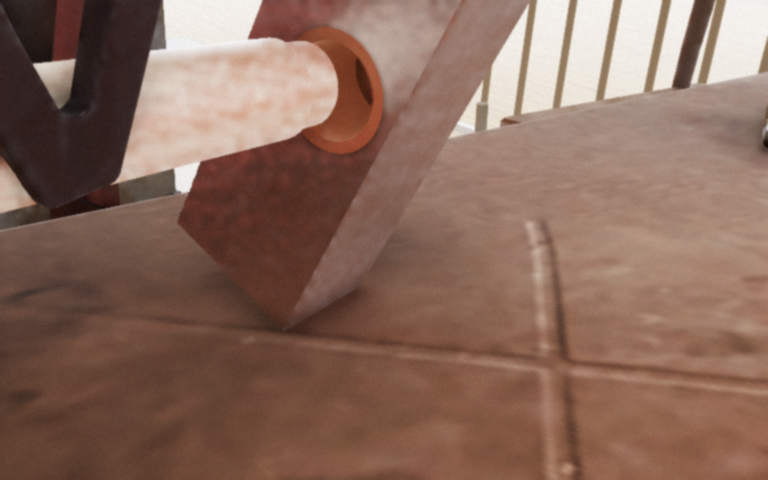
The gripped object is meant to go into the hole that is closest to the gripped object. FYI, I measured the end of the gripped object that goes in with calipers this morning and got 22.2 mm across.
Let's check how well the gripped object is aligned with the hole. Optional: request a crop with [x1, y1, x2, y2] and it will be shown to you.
[70, 0, 470, 400]
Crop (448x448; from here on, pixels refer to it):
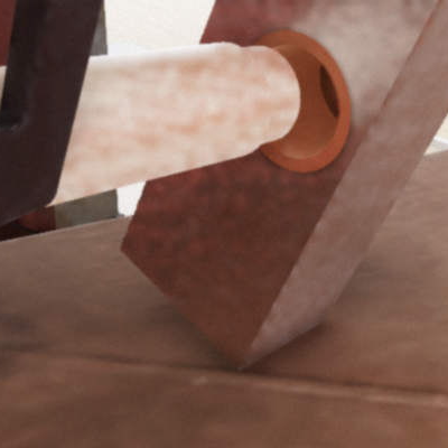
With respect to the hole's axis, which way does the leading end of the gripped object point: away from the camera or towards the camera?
towards
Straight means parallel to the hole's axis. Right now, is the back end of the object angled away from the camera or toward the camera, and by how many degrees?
Away from the camera, 2 degrees
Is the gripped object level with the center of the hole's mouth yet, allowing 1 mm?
no
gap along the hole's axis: 8.2 mm
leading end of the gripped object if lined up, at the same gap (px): (267, 110)
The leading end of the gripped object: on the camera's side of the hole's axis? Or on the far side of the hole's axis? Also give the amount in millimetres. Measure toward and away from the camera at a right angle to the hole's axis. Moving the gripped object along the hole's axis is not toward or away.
camera's side, 1.2 mm
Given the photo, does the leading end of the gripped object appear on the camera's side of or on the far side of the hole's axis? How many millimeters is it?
camera's side, 1.2 mm
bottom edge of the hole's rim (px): (308, 158)
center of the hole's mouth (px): (292, 102)
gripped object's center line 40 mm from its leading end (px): (108, 122)
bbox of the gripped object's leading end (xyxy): [233, 45, 302, 139]
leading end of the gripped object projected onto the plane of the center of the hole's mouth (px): (292, 86)
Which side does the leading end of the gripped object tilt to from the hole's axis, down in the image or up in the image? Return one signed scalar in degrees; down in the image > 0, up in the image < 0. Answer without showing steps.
4
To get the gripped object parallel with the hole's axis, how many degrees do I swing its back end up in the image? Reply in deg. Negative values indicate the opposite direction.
-4
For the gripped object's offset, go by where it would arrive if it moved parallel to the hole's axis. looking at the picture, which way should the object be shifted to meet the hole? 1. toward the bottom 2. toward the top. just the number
1
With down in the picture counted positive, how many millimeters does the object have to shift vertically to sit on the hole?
3.3 mm
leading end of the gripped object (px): (267, 93)
